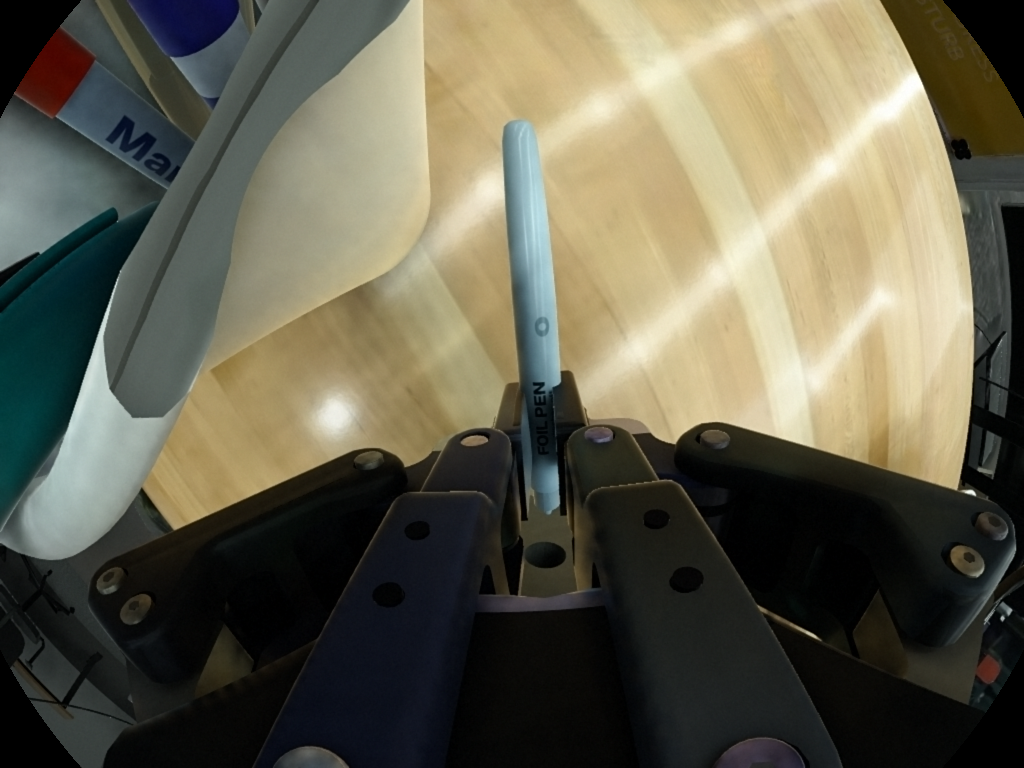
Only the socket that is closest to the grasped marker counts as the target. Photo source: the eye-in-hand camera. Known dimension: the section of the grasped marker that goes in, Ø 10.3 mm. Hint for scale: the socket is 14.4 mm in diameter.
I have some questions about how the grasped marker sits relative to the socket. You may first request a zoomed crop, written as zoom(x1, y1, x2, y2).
zoom(460, 420, 660, 620)
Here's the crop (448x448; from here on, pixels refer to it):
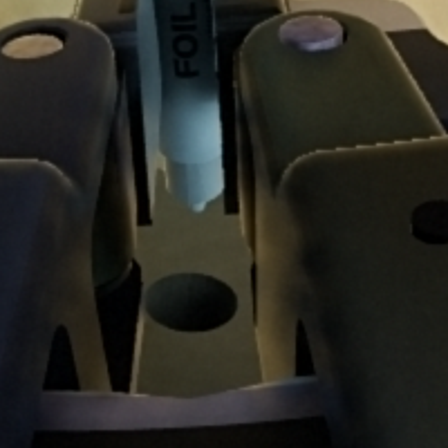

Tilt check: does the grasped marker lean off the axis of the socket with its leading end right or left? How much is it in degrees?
4.4° right

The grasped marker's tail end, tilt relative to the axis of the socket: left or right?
left

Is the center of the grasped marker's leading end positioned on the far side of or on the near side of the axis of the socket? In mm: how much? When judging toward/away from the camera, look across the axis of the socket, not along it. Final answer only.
2.0 mm to the far side

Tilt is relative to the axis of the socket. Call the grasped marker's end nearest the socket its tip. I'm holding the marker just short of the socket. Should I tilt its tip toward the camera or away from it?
Toward the camera.

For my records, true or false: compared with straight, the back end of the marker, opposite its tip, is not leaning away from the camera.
True

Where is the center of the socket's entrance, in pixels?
[190, 301]

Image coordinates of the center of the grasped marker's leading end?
[197, 209]

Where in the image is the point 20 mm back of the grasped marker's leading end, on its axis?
[191, 108]

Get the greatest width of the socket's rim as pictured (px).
94

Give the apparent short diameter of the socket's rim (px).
59

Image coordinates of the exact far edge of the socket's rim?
[192, 272]

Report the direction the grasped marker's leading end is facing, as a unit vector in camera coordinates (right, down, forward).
[0.10, 0.87, 0.49]

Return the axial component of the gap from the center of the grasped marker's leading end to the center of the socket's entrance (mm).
16.1

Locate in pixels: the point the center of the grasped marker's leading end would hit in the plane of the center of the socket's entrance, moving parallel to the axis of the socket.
[191, 293]

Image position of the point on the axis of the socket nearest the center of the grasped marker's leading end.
[196, 217]
